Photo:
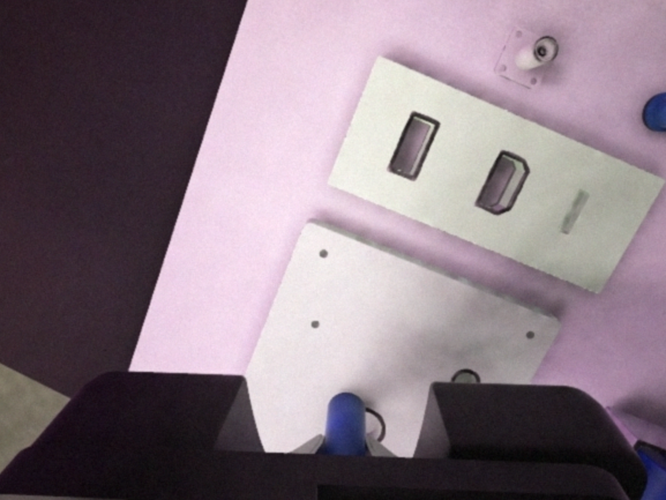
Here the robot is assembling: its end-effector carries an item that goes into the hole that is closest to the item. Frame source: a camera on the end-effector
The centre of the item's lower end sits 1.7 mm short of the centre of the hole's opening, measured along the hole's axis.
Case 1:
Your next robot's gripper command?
Swing the item's back end 3.5 degrees away from the camera, pivoting on its leading end. Move the item 5.9 mm right and 11.5 mm away from the camera. Then slide it straight in.
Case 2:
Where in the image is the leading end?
[346, 409]
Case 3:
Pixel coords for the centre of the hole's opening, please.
[360, 429]
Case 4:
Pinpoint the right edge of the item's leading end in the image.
[365, 409]
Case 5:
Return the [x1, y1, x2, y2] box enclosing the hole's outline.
[339, 411, 381, 447]
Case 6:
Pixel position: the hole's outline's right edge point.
[381, 429]
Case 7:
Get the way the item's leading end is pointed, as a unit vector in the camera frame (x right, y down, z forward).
[0.03, -0.16, 0.99]
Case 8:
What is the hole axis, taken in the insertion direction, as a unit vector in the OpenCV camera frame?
[0.01, -0.22, 0.98]
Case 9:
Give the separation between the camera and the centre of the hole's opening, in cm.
19.5 cm
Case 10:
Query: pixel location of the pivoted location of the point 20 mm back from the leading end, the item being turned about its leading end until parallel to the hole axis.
[346, 444]
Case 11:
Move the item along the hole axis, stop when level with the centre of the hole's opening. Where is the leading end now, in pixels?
[346, 406]
